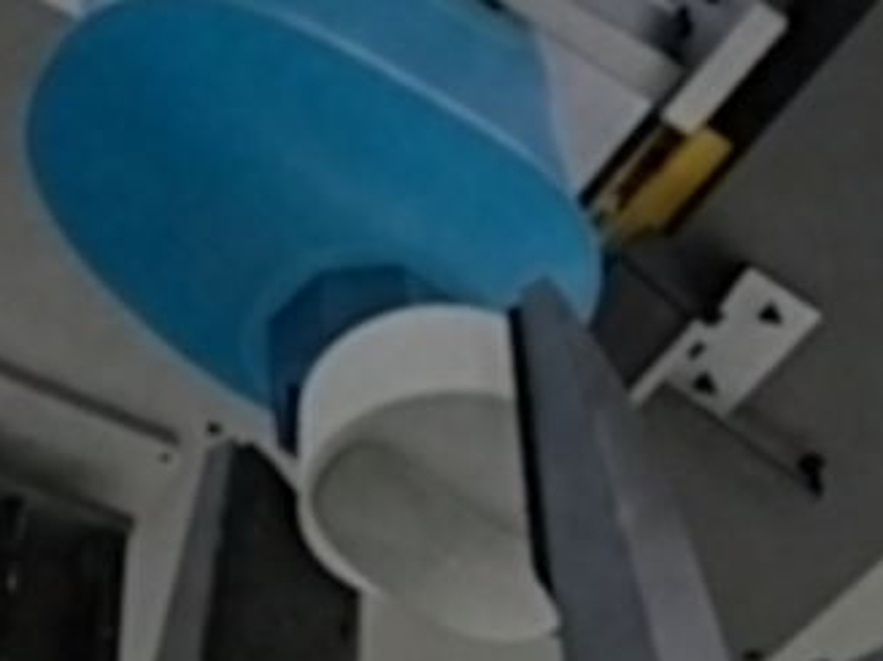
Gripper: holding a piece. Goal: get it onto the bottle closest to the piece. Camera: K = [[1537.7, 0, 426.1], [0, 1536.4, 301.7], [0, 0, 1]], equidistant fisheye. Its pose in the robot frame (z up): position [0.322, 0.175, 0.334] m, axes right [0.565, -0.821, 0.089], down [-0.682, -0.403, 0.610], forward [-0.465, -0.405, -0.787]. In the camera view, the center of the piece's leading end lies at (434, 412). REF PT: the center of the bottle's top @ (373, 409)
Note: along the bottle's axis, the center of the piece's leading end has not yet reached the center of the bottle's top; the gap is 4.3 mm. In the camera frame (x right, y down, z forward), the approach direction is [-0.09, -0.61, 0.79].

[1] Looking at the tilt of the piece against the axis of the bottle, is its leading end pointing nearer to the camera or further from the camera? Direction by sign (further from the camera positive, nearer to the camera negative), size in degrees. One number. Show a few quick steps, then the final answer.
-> If it were straight, the piece would be seen about 42° from end-on
It's seen about 41° from end-on
Its back end leans 42 - 41 = 1° nearer to the camera, so its leading end points further from the camera
Final answer: 1
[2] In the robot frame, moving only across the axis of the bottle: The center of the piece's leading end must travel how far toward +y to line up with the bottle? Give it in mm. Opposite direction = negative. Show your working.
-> Move to the right ≈ -7.2 mm, along [0.63, -0.78, 0.00]
Move further from the camera ≈ 2.2 mm, along [-0.78, -0.63, 0.00]
y: -7.2 × -0.78 + 2.2 × -0.63 = 4.2 mm
Final answer: 4.2
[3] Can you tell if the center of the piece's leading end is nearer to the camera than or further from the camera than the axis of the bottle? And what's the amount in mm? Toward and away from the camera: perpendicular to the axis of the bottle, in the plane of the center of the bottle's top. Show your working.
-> Leading end at (434, 412), bottle at (373, 409)
Gap along the axis ≈ 4.3 mm
Pushed straight on, it lands at (431, 389)
Its miss has a component of 13.4 px nearer to the camera
Scale that way ≈ 6.2 px/mm
Offset = 13.4 / 6.2 = 2.2 mm
Final answer: nearer, 2.2 mm
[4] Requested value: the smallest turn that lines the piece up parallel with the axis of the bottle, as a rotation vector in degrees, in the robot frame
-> [1, 0, 0]
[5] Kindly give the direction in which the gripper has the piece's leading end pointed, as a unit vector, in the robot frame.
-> [-0.01, -0.02, -1.00]
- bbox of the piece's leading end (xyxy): [301, 306, 566, 508]
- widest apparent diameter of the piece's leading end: 266 px
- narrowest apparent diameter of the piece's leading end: 200 px
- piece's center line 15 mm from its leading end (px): (445, 501)
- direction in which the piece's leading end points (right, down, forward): [-0.08, -0.60, 0.80]
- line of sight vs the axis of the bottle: 42 degrees
